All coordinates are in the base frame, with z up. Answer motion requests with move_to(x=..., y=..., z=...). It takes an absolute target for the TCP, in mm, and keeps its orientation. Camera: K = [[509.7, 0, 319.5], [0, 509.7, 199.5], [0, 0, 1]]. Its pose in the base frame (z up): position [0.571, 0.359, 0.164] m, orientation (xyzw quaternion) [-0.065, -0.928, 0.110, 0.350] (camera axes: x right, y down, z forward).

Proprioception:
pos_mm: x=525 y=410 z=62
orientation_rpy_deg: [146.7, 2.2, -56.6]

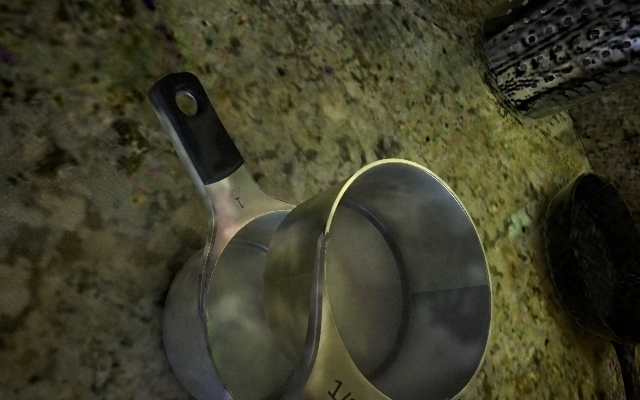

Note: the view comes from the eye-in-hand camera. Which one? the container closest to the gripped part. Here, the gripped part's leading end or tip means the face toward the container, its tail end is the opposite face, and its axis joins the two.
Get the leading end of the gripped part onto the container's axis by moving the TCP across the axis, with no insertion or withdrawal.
move_to(x=515, y=416, z=62)
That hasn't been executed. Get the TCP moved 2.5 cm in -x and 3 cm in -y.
move_to(x=500, y=380, z=62)
